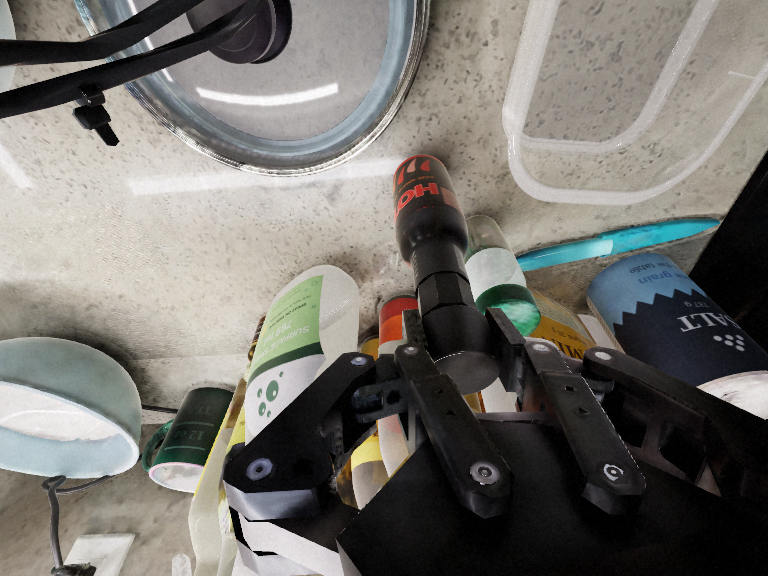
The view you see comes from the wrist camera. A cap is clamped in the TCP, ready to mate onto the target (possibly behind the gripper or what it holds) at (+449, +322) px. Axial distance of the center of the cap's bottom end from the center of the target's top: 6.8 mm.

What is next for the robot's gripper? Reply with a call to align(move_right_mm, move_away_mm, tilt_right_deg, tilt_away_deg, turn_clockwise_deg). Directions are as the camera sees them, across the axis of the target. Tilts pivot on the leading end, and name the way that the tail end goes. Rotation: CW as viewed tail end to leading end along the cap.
align(-0.2, 1.8, -1, 0, 0)
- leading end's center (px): (451, 330)
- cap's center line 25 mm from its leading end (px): (460, 374)
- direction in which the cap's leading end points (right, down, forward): [-0.02, -0.66, 0.76]
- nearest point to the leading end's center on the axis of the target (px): (451, 333)
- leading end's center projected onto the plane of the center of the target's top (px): (448, 320)
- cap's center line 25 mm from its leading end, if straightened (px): (459, 375)
